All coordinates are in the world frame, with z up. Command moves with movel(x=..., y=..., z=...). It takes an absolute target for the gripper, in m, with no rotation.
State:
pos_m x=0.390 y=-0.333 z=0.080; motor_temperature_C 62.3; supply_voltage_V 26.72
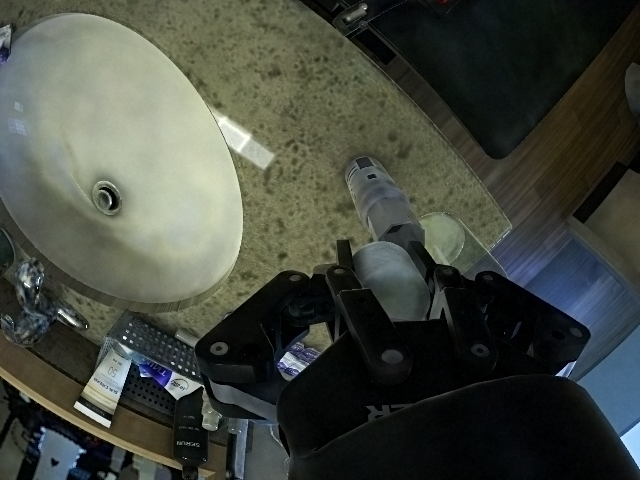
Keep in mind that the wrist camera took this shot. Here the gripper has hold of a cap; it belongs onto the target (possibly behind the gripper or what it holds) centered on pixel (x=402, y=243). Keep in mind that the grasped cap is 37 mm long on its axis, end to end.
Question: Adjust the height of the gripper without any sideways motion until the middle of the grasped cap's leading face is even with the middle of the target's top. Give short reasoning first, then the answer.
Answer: Now at x=0.390 y=-0.333 z=0.080
Move by x=0.000 y=0.000 z=-0.016
x: 0.390 + 0.000 = 0.390
y: -0.333 + 0.000 = -0.333
z: 0.080 - 0.016 = 0.064
So: movel(x=0.390, y=-0.333, z=0.064)
